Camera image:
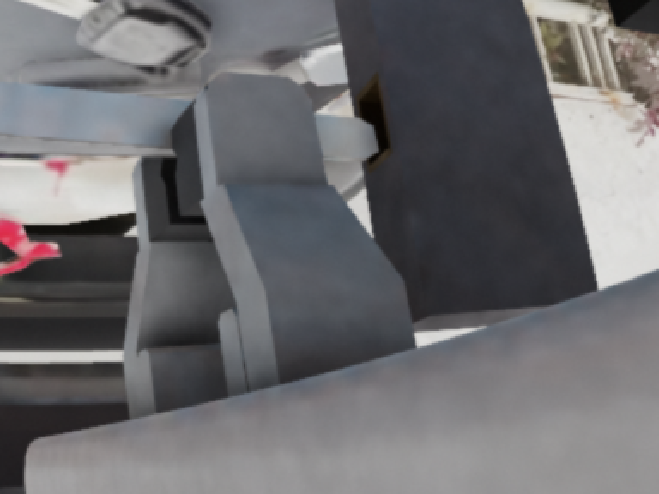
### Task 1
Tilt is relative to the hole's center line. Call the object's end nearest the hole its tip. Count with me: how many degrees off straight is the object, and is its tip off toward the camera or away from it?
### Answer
10.1 degrees, away from the camera.

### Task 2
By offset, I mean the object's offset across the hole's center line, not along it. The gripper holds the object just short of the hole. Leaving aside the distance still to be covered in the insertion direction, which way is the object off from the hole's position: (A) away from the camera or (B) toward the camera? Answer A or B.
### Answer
B

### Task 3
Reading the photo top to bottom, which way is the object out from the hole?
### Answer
Toward the bottom

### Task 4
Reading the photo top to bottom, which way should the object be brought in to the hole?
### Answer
Toward the top
